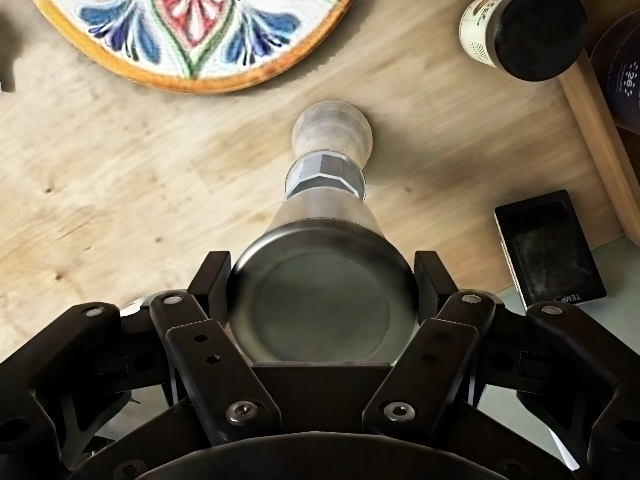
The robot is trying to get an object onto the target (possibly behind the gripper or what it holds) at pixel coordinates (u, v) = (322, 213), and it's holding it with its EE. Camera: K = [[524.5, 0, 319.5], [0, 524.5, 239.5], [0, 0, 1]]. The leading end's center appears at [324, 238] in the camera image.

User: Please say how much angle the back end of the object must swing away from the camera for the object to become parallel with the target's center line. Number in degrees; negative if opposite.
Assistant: -1
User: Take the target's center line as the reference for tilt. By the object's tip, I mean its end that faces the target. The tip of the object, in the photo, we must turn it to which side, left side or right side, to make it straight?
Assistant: right
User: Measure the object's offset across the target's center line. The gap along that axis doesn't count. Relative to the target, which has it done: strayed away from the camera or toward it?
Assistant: toward
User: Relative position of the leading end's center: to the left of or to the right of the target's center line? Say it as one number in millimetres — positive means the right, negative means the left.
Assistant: 2.4
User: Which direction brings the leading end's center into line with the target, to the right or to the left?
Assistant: left
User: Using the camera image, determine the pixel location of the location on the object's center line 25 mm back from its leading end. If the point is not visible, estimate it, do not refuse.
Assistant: [323, 263]
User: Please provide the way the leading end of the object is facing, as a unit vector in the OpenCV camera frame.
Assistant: [0.02, -0.40, 0.91]
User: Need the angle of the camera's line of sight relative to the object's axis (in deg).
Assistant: 24
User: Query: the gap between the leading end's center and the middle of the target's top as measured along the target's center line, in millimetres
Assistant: 42.3
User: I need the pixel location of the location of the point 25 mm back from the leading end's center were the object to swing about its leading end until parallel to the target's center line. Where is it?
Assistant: [321, 263]
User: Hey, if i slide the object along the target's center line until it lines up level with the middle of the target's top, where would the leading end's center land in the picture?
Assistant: [328, 206]
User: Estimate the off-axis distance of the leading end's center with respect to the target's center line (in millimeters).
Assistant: 4.7
